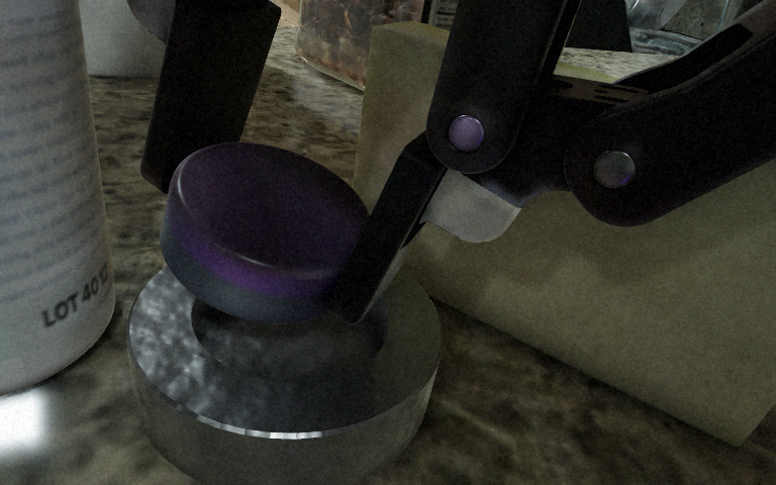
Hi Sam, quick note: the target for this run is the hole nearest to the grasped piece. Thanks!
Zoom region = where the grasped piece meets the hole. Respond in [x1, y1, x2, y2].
[0, 25, 460, 485]
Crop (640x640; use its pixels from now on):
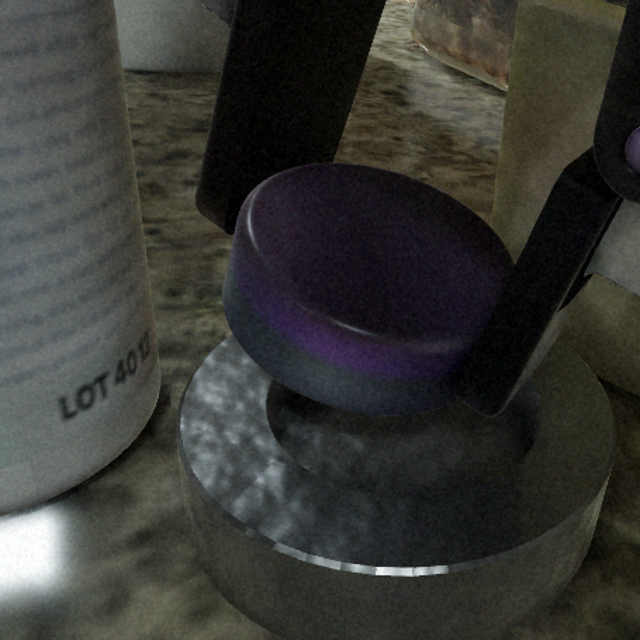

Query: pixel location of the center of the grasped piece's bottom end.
(365, 313)

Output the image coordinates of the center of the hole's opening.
(409, 396)

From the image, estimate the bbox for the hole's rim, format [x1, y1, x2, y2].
[266, 321, 542, 496]

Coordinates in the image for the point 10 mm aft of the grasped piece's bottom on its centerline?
(384, 261)

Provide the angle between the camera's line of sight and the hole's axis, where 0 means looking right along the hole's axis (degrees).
51 degrees

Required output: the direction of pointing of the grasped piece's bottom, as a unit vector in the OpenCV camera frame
[-0.39, 0.73, 0.57]

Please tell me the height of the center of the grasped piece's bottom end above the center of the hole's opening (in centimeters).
1.20 cm

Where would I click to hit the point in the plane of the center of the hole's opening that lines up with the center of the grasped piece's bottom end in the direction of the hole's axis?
(362, 377)

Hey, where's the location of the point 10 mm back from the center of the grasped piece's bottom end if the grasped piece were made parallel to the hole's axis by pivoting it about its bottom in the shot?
(368, 253)

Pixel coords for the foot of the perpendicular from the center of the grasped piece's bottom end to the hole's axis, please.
(415, 331)

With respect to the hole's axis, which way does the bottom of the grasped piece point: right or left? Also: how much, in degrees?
left, 13 degrees

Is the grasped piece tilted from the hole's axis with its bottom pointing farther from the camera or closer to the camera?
farther

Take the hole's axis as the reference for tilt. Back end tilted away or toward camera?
toward

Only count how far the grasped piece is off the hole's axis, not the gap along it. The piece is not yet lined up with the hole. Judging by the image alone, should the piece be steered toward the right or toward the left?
Toward the right

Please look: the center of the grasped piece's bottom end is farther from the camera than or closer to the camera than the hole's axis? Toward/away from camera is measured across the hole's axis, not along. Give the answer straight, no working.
farther

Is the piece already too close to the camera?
No

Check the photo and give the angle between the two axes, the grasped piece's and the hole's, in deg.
15 degrees
